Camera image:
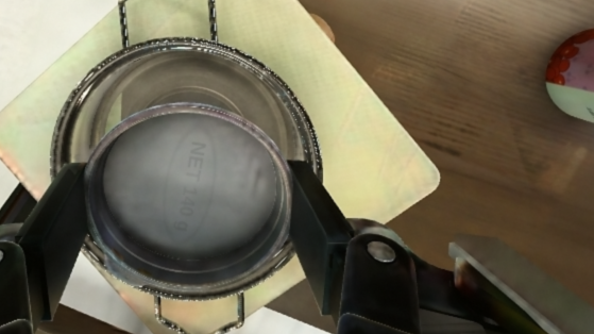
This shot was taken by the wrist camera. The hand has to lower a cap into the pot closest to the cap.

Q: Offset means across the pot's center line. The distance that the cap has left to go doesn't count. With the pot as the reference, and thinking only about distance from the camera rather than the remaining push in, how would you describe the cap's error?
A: Closer to the camera than the target

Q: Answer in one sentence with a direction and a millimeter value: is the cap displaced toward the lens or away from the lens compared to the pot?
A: It is displaced 1.4 mm toward the lens.

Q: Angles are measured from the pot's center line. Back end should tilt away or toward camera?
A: toward

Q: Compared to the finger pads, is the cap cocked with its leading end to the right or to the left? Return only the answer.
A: Right

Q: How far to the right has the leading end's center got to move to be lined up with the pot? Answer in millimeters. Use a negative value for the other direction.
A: -4.1

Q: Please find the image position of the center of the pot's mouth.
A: (180, 174)

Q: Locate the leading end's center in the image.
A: (189, 187)

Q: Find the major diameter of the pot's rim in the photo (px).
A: 266 px

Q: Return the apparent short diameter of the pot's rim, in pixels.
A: 250 px

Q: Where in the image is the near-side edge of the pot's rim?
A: (219, 47)

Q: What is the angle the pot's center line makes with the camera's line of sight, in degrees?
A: 26°

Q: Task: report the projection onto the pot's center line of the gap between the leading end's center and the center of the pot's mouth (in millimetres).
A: 10.0 mm

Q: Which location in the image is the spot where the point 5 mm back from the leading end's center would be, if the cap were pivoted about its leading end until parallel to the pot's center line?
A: (187, 195)
